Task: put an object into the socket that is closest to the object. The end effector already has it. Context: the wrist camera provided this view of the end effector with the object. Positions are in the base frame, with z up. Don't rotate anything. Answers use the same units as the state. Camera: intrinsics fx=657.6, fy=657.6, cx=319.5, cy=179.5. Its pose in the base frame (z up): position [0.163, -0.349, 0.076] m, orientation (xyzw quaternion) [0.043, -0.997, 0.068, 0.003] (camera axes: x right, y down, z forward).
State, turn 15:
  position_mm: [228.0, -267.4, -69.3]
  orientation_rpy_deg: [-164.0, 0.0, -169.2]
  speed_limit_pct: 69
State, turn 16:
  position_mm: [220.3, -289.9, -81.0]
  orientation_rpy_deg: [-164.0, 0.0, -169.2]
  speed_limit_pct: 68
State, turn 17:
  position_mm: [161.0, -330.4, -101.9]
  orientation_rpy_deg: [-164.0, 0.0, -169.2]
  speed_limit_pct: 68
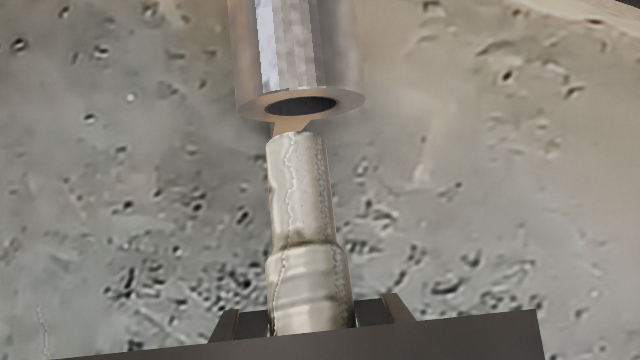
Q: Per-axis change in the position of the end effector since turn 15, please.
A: [-67.0, -63.0, -32.6]
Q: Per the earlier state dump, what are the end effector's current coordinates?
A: [161.0, -330.4, -101.9]
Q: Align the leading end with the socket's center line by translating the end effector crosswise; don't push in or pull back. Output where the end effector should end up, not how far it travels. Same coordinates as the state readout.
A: [158.0, -331.0, -101.9]
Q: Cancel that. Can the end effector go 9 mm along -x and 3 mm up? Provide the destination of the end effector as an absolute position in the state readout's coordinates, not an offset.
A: [152.0, -330.4, -98.9]
